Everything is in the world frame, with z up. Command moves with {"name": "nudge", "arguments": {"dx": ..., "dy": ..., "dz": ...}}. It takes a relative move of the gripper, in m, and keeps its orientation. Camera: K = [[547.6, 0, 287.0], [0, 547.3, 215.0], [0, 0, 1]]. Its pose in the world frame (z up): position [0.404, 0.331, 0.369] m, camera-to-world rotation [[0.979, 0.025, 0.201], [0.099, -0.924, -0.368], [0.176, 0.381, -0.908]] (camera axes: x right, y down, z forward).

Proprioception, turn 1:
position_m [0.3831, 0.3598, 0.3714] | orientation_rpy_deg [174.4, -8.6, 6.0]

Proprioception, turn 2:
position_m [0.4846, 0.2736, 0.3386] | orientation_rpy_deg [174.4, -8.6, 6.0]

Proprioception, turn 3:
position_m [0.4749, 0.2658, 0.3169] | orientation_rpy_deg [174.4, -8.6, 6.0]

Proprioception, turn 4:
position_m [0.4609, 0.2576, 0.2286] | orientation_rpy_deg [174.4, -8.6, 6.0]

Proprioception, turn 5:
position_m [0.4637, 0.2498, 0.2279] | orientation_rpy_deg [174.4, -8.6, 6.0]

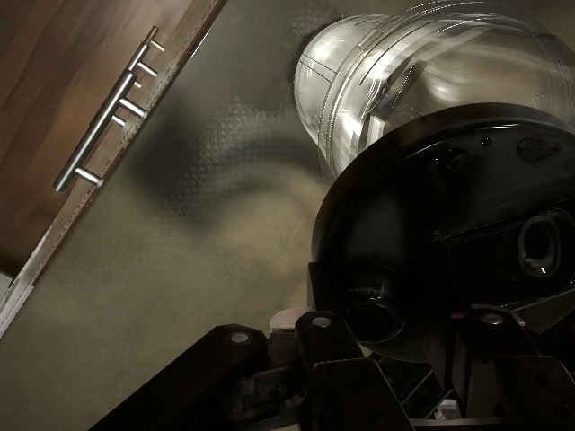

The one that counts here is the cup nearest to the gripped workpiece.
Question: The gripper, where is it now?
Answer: [0.4637, 0.2498, 0.2279]
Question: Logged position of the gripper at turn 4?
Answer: [0.4609, 0.2576, 0.2286]
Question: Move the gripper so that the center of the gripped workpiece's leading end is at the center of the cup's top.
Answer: {"name": "nudge", "arguments": {"dx": 0.0157, "dy": 0.0230, "dz": -0.0144}}
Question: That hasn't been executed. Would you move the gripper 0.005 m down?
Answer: {"name": "nudge", "arguments": {"dx": 0.0000, "dy": 0.0000, "dz": -0.0050}}
